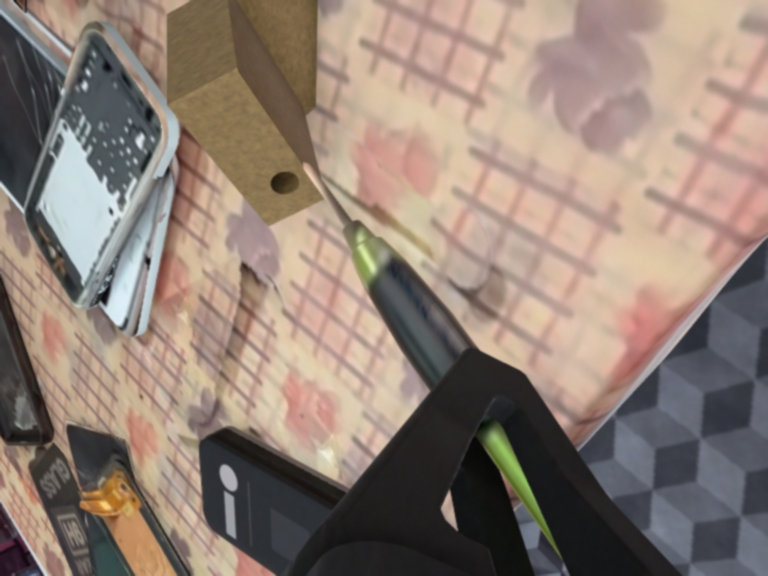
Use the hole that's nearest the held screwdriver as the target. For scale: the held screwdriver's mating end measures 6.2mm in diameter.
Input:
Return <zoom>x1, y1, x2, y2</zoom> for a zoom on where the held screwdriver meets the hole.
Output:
<zoom>210, 100, 380, 270</zoom>
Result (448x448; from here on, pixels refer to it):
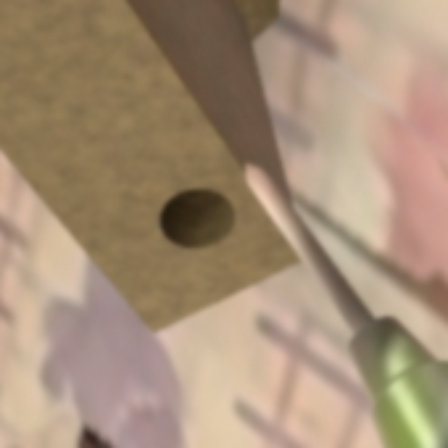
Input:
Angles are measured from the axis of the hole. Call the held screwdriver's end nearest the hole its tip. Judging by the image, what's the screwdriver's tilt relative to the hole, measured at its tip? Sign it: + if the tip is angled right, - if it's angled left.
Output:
-18°
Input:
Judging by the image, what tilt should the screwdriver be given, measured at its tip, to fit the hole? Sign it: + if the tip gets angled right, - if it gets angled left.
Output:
18°
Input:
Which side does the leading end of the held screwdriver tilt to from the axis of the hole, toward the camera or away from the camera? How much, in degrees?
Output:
Toward, 8 deg
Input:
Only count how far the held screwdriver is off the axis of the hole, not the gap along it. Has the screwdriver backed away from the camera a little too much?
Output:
No
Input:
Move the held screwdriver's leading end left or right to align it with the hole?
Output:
Left
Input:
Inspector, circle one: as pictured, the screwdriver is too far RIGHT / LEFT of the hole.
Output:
Right
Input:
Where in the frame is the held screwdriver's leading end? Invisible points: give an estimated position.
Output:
[247, 164]
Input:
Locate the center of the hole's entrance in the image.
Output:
[197, 219]
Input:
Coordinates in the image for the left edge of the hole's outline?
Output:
[160, 226]
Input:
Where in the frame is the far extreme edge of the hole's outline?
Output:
[204, 247]
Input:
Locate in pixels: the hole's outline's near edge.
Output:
[190, 189]
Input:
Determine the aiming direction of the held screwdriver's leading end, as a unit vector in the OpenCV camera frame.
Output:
[-0.51, -0.72, 0.47]
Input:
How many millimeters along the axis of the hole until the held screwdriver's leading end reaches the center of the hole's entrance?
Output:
2.0 mm
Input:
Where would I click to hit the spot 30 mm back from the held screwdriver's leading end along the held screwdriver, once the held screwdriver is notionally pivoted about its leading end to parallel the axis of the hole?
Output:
[293, 361]
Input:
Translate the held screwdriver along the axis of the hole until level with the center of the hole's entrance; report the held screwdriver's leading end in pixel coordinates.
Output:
[245, 152]
